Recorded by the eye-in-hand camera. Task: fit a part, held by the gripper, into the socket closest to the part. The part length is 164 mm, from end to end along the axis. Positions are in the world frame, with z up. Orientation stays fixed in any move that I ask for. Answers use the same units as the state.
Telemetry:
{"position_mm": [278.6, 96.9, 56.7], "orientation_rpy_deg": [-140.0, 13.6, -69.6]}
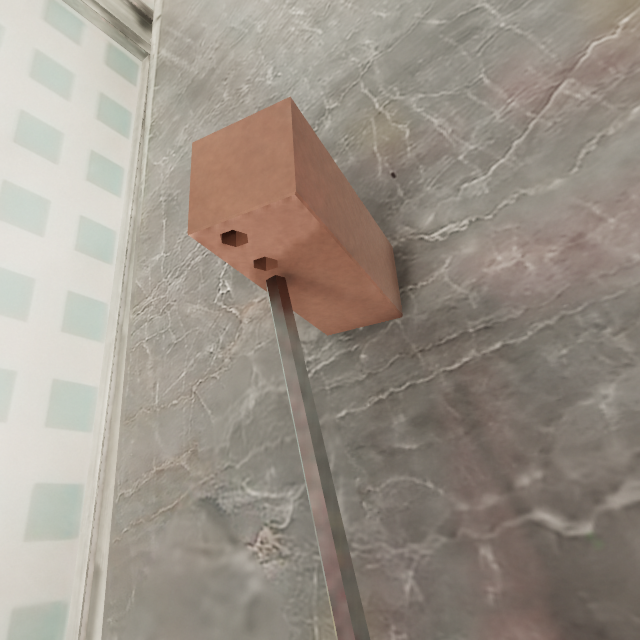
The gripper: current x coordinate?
278.6 mm
